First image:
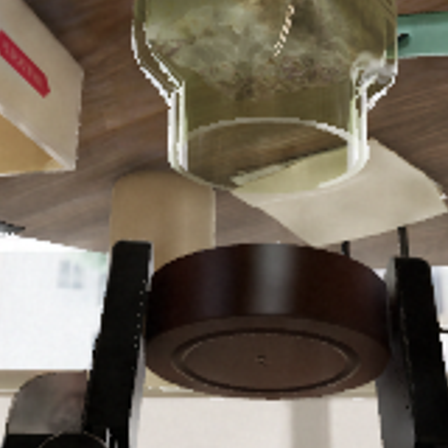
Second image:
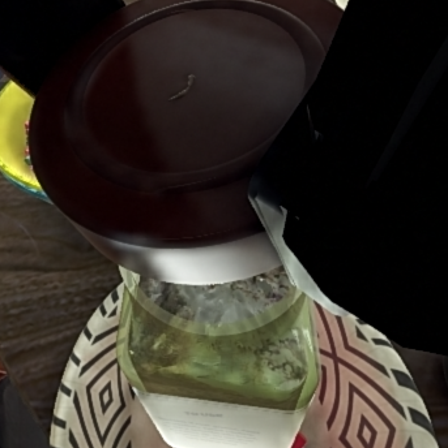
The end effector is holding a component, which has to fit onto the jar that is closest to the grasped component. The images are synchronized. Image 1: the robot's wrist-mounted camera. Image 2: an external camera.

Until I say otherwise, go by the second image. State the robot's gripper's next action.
Swing the component's rear end 6 deg right and 9 deg to the far side, pivoting on its leading end. Then push it straight on.
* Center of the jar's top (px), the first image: (267, 159)
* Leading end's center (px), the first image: (265, 298)
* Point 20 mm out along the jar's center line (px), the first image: (267, 258)
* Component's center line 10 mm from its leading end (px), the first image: (265, 350)
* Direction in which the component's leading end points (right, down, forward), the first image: [0.03, -0.87, 0.48]
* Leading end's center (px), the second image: (202, 136)
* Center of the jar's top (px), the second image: (210, 235)
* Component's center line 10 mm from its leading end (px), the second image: (190, 91)
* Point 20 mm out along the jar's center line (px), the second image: (205, 168)
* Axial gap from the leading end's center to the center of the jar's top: 27.6 mm
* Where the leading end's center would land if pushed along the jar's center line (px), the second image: (211, 236)
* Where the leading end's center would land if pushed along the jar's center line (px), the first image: (266, 159)
